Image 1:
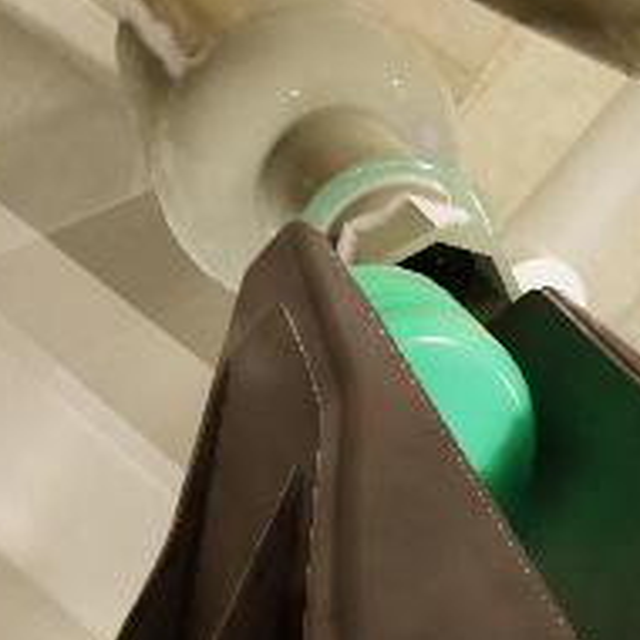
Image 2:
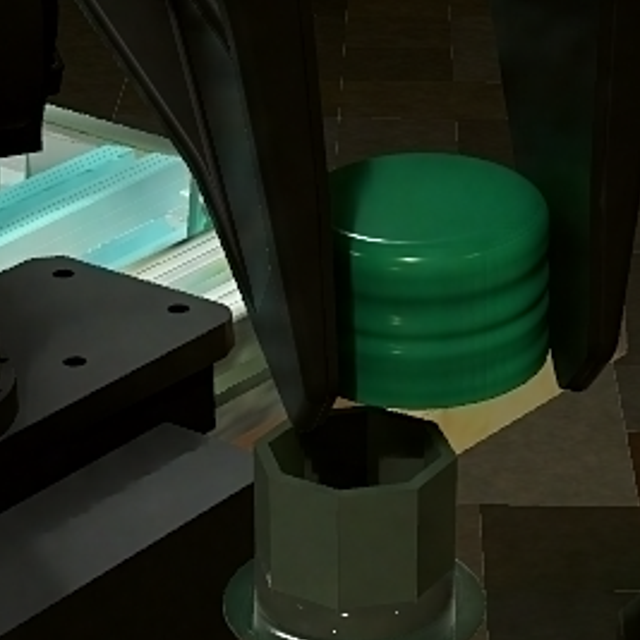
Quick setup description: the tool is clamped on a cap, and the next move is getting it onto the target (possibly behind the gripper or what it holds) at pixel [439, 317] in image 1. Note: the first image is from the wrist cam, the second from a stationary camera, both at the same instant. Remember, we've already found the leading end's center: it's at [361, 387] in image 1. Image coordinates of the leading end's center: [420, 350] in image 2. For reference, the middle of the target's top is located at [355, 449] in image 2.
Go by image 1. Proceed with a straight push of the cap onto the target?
No. Swing the cap's tail end 3.1° to the left, pivoting on its leading end. Move the cap 10.4 mm to the right and 3.6 mm toward the top of the picture. Then slide it straight on.
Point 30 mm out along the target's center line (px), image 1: [544, 451]
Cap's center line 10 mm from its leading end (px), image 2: [419, 259]
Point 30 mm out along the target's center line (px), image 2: [355, 158]
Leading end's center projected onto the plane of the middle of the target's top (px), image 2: [419, 410]
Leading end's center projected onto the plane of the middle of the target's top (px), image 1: [345, 360]
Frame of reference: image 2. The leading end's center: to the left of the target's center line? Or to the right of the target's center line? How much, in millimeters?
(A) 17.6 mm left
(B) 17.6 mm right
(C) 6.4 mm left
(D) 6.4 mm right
D
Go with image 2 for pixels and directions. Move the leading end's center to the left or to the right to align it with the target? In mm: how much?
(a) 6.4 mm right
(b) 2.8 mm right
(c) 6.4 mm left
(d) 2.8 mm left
c
